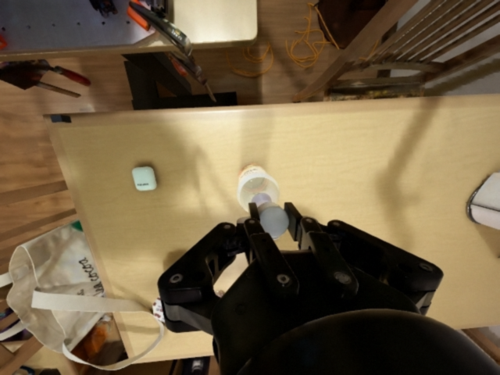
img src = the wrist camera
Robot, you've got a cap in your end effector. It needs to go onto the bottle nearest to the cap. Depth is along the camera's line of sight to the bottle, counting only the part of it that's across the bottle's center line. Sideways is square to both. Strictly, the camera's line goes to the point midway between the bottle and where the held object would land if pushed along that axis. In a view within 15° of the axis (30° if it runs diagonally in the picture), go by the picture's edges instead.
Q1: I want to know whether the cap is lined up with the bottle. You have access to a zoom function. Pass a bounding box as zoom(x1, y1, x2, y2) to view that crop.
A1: zoom(210, 170, 310, 270)
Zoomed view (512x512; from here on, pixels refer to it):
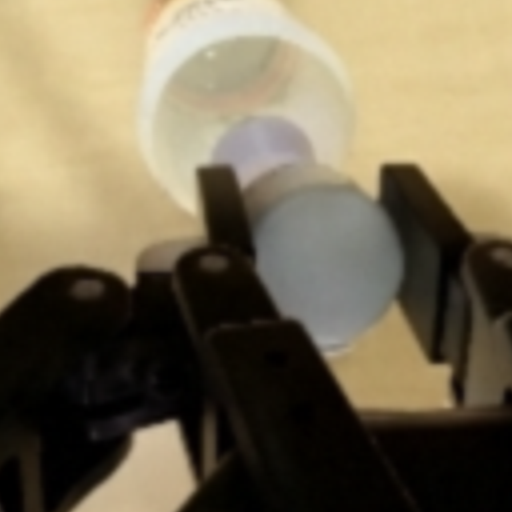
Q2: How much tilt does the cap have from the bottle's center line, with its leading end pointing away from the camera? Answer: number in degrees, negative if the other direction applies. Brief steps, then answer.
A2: Leading end at [299, 236]
20 mm back along its center line: [318, 257]
If it were straight, that would be at [317, 283]
The difference has a component of 22.6 px towards the camera
At about 4.9 px/mm, that's 22.6 / 4.9 = 4.6 mm
Its tail end leans asin(4.6 / 20) = 13° that way, so its leading end points away from the camera
Answer: +13
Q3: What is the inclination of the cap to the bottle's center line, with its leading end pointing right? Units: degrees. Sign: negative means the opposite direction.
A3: -5
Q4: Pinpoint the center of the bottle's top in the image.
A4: [276, 201]
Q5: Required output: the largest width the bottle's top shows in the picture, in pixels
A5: 106 px
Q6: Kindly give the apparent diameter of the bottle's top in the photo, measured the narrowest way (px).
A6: 98 px
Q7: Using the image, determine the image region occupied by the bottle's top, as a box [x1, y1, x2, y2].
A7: [223, 150, 328, 249]
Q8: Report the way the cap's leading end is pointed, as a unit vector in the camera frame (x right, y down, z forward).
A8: [-0.06, -0.01, 1.00]
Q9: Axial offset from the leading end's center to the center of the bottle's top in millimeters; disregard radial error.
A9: 22.2 mm
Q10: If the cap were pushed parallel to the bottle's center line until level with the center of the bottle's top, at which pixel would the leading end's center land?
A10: [283, 195]
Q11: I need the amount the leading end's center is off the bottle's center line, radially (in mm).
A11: 2.3 mm
